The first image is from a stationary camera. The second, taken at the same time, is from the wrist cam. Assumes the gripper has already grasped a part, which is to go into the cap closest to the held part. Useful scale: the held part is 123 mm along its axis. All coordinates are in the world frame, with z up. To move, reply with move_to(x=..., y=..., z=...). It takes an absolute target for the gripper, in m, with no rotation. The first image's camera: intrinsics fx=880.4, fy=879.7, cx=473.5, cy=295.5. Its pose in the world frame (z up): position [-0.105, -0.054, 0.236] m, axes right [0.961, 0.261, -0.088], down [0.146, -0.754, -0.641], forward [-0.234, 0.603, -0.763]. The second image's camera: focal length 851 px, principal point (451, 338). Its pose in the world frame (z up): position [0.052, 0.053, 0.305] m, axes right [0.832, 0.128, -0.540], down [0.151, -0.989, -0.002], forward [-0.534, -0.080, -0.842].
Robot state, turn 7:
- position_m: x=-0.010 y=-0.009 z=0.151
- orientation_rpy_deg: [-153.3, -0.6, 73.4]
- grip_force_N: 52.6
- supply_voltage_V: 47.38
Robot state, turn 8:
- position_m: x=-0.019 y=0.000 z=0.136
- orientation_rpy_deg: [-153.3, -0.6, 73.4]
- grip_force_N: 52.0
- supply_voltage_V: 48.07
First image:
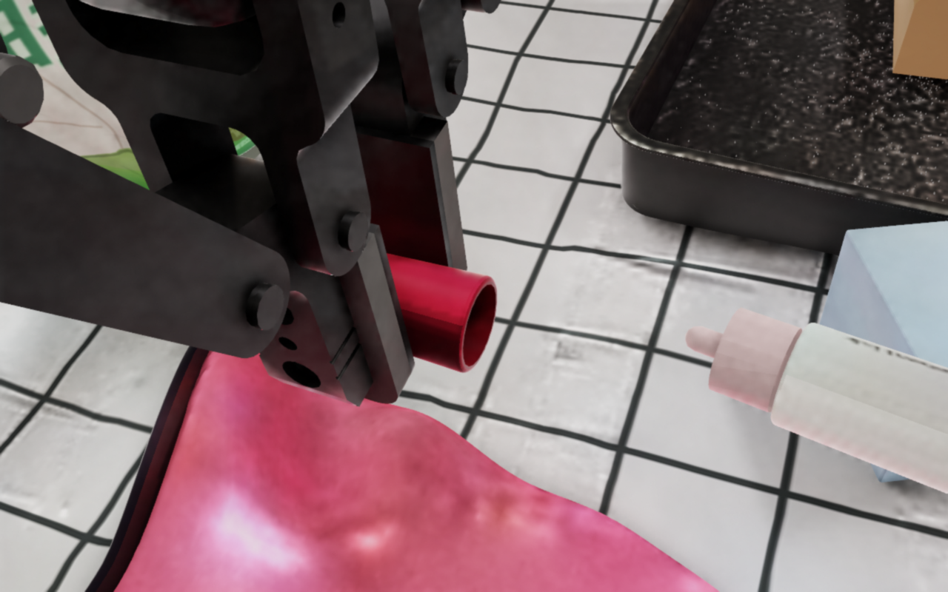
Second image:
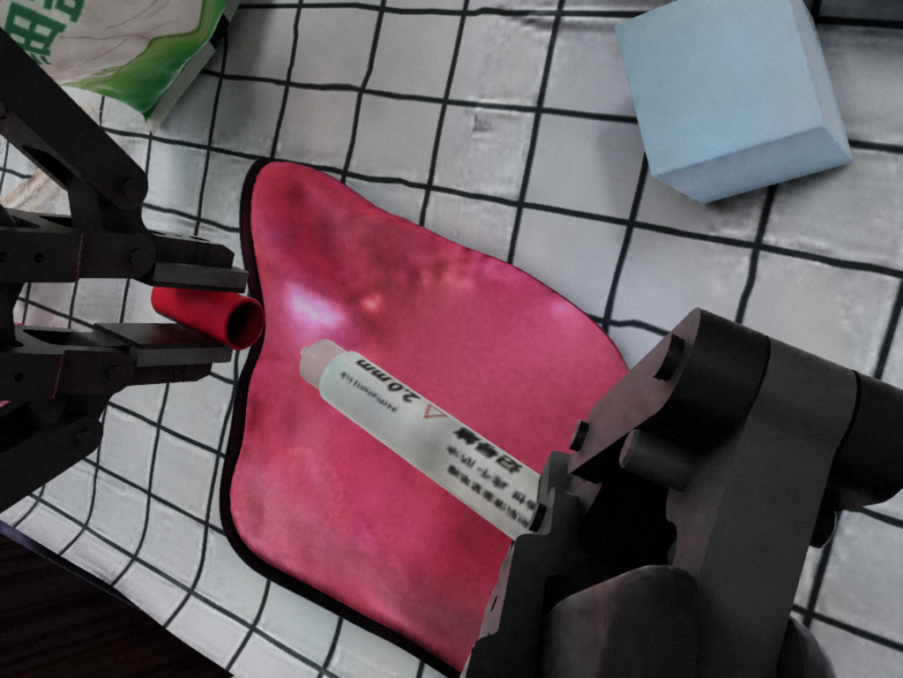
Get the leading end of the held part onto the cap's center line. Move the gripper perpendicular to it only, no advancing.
move_to(x=-0.019, y=-0.002, z=0.127)
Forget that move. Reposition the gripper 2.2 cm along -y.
move_to(x=-0.019, y=-0.022, z=0.136)
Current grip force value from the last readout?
52.0 N
